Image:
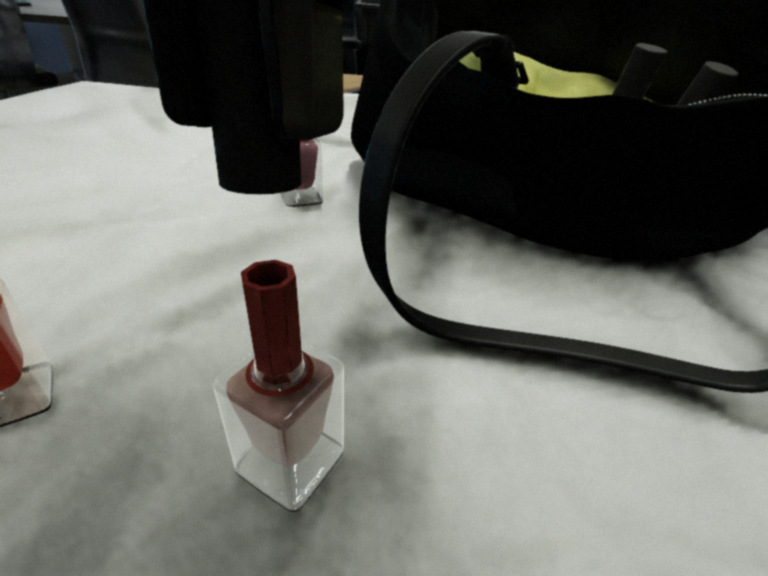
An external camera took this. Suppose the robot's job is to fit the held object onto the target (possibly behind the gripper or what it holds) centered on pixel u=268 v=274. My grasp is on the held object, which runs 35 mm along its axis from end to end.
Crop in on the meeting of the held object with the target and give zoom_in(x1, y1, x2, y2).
zoom_in(100, 0, 510, 410)
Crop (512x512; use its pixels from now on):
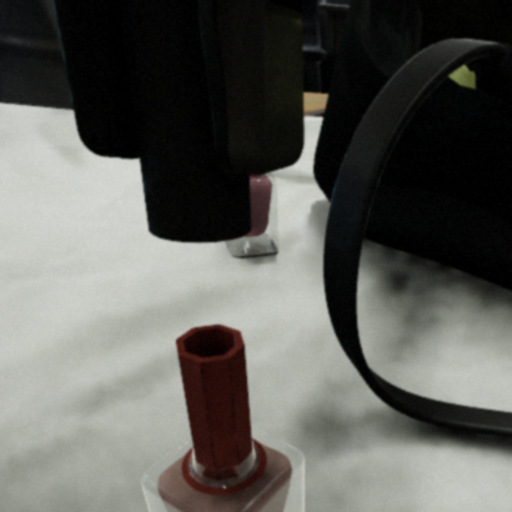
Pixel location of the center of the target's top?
[210, 342]
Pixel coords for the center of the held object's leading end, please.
[201, 230]
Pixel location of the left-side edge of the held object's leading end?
[148, 231]
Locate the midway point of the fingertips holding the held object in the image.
[200, 156]
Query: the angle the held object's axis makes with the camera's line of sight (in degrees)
76.2
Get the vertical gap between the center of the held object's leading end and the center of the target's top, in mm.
19.9
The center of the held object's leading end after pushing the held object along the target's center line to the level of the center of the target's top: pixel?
[212, 328]
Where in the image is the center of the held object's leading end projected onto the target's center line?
[197, 241]
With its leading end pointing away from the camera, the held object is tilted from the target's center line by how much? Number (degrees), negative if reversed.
-8.3
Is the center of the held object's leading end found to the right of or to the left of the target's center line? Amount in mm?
0.8 mm right
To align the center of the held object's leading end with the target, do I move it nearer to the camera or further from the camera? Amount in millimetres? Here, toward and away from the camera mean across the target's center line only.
4.8 mm nearer
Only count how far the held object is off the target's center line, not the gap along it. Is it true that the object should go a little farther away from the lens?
No
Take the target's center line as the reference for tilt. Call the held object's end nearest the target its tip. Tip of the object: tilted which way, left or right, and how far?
1.9° to the left
